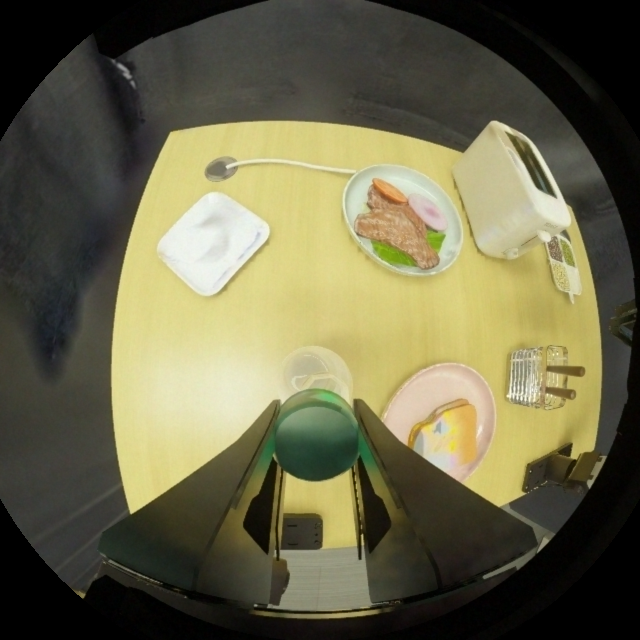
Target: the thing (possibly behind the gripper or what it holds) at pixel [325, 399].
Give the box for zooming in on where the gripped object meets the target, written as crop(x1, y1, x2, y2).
crop(260, 310, 420, 470)
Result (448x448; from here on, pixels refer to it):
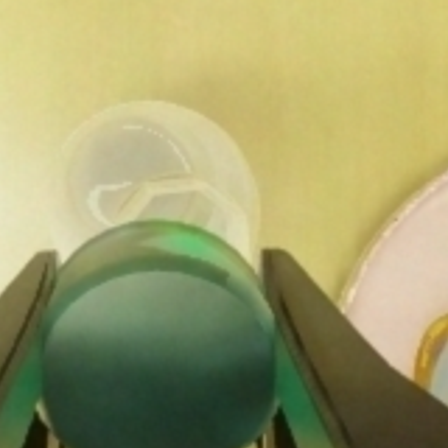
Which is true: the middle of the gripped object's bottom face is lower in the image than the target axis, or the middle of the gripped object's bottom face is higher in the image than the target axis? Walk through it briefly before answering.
Leading end at (156, 329), target at (183, 249)
Gap along the axis ≈ 26.5 mm
Pushed straight on, it lands at (144, 290)
Its miss has a component of 40.2 px toward the bottom of the picture
Scale that way ≈ 5.51 px/mm
Offset = 40.2 / 5.51 = 7.3 mm
Answer: Lower
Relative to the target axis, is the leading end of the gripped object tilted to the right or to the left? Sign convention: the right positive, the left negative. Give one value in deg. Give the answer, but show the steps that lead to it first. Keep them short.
Leading end at (156, 329)
10 mm back along its center line: (157, 355)
If it were straight, that would be at (162, 349)
The difference has a component of 5.0 px to the left
At about 7.98 px/mm, that's 5.0 / 7.98 = 0.6 mm
Its back end leans asin(0.6 / 10) = 3° that way, so its leading end points to the right
Answer: +3
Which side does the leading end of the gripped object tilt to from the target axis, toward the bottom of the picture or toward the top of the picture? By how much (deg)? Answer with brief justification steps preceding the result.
Leading end at (156, 329)
10 mm back along its center line: (157, 355)
If it were straight, that would be at (162, 349)
The difference has a component of 5.4 px toward the bottom of the picture
At about 7.38 px/mm, that's 5.4 / 7.38 = 0.7 mm
Its back end leans asin(0.7 / 10) = 4° that way, so its leading end points toward the top of the picture
Answer: 4° up
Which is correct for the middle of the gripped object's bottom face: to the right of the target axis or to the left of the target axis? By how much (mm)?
7.0 mm left
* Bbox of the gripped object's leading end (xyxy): [42, 219, 269, 427]
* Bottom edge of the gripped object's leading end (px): (156, 428)
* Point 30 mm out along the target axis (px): (210, 282)
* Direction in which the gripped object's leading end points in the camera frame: [-0.03, 0.08, 1.00]
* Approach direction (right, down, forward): [-0.09, 0.16, 0.98]
